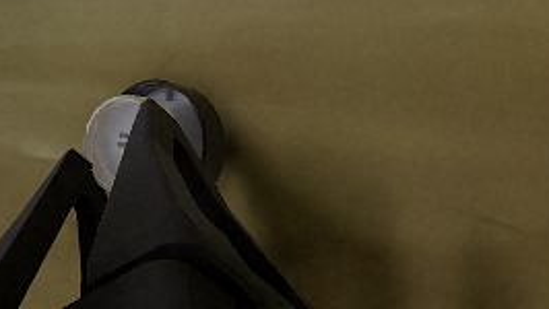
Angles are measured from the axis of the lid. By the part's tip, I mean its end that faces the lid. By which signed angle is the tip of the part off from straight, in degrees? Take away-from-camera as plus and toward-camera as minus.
+9°

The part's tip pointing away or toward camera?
away
